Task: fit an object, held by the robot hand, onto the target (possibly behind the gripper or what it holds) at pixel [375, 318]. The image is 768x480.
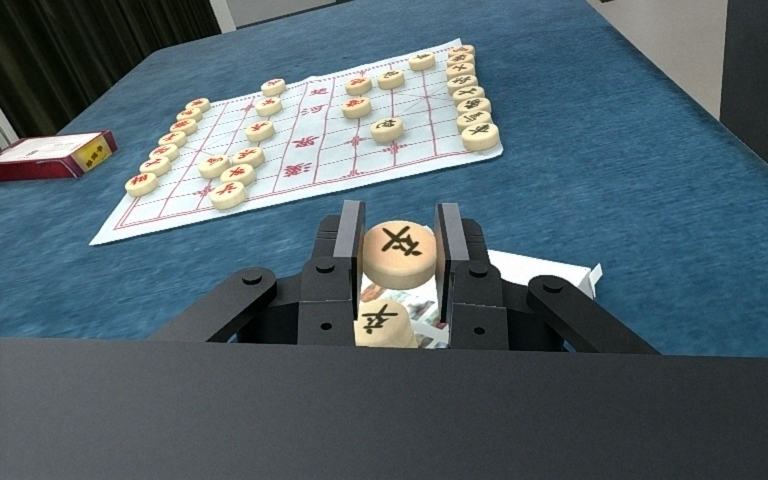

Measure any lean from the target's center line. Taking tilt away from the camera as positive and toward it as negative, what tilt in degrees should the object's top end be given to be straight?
+11°

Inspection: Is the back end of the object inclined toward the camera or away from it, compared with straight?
The back end is inclined 11° toward the camera.

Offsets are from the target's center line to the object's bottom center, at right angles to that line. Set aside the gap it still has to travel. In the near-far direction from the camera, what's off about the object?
It's too near the camera.

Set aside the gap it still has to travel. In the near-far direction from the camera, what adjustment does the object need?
Move it farther from the camera.

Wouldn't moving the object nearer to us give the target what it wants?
No

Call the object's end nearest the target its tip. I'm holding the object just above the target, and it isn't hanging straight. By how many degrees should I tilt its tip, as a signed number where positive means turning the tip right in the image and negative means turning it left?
13°

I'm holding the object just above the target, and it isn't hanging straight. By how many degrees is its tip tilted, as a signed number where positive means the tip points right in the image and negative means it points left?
-13°

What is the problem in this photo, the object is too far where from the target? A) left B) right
B
